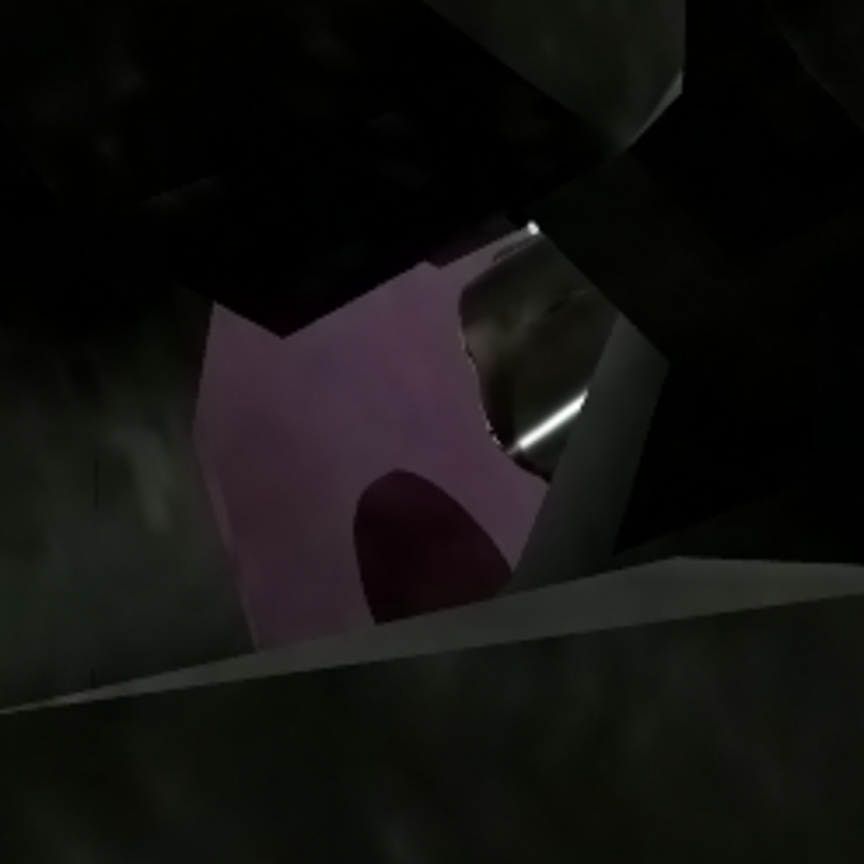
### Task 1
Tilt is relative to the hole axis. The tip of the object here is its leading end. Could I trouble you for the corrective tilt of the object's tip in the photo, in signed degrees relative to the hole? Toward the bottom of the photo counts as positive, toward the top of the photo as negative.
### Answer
+5°
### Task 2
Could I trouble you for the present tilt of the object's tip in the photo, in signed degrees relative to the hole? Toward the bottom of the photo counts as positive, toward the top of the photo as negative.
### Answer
-5°
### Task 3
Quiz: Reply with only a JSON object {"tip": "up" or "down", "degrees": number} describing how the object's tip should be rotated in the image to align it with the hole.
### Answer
{"tip": "down", "degrees": 5}
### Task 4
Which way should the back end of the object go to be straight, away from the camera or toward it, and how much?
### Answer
Away from the camera, 6 degrees.
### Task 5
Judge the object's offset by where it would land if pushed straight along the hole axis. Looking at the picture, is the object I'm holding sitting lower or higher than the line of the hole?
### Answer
higher
